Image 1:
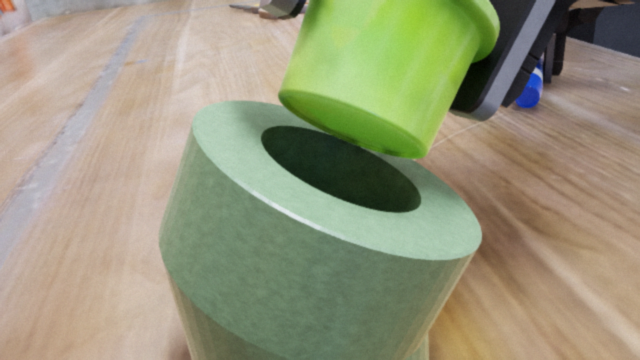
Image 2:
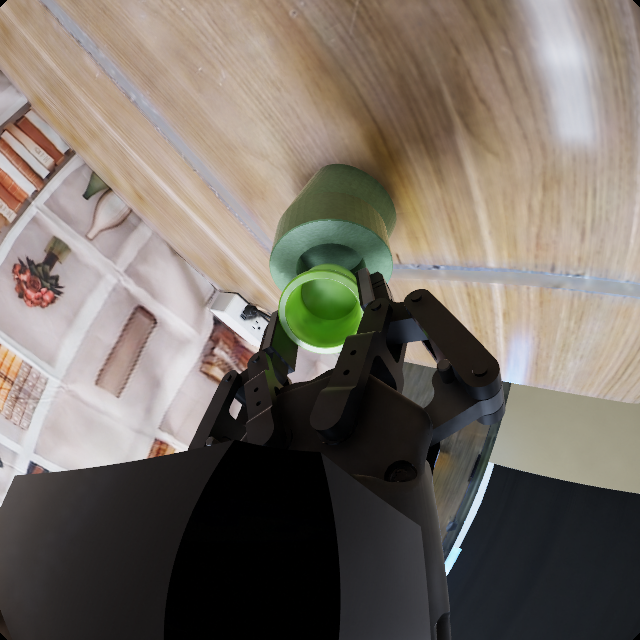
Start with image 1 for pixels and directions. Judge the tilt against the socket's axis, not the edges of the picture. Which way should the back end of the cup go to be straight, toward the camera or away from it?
Toward the camera, by 27°.
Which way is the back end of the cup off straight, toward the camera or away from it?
Away from the camera, by 27°.
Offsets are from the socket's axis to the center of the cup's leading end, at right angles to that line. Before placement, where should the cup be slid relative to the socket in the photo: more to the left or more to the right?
It should be slid more to the right.
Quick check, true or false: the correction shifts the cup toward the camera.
False
